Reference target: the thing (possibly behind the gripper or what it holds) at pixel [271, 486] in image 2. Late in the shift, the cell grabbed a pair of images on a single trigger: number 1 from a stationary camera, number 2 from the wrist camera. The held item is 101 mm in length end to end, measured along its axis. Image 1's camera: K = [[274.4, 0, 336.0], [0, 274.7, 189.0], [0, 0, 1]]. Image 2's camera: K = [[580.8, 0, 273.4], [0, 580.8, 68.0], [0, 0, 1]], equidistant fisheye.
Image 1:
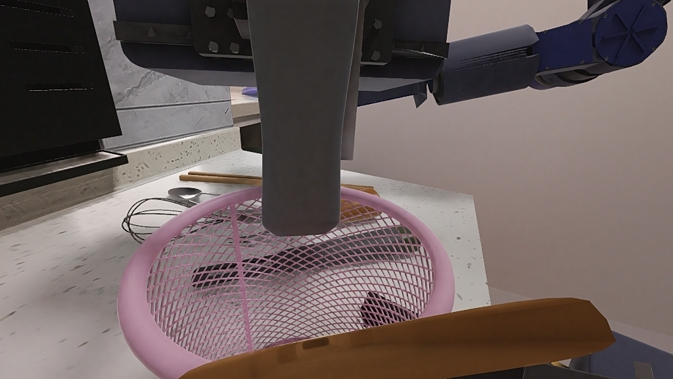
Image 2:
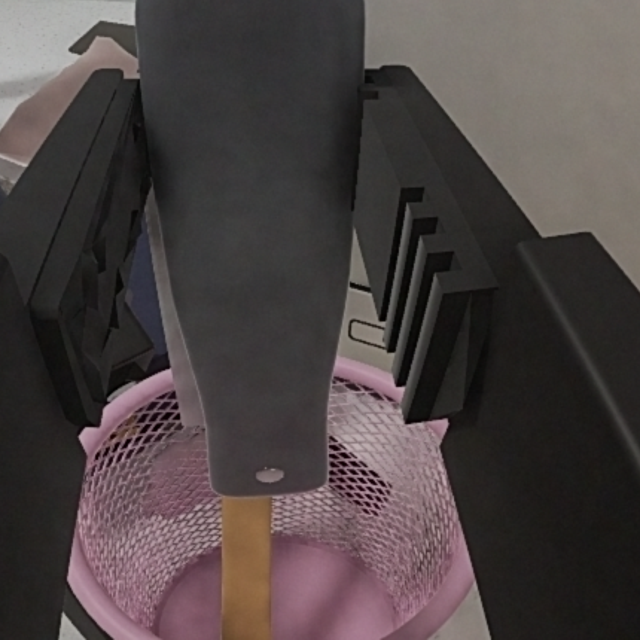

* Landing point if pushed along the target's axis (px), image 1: (300, 235)
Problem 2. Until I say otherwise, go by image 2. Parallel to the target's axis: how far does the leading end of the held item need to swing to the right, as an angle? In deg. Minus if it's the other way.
-1
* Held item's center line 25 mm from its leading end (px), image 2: (265, 407)
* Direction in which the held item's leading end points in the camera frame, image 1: [-0.06, 0.93, 0.35]
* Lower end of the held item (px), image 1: (300, 229)
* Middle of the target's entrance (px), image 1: (299, 236)
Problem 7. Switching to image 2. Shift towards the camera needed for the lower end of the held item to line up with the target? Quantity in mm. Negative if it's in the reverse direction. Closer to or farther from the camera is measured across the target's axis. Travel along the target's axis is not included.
-0.5
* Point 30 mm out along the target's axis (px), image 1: (299, 135)
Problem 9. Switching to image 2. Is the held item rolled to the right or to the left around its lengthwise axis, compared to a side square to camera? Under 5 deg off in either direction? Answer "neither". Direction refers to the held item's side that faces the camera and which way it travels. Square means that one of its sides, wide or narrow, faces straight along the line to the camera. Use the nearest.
neither
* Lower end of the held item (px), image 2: (269, 482)
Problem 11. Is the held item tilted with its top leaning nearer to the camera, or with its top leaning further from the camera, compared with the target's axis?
Nearer
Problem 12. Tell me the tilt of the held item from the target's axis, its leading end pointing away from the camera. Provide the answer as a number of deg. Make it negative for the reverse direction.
3
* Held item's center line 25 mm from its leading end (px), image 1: (301, 145)
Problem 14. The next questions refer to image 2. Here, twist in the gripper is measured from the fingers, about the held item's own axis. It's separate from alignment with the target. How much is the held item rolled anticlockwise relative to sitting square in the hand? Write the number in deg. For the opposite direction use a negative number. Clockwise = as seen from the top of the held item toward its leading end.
1
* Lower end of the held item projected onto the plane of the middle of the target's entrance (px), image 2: (269, 488)
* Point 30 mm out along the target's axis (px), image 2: (268, 388)
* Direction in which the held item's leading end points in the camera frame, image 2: [0.02, 0.95, 0.31]
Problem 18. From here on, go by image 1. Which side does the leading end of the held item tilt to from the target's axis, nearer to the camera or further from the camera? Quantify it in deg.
3 deg nearer
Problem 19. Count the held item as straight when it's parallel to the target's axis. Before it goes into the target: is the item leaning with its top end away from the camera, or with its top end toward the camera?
away
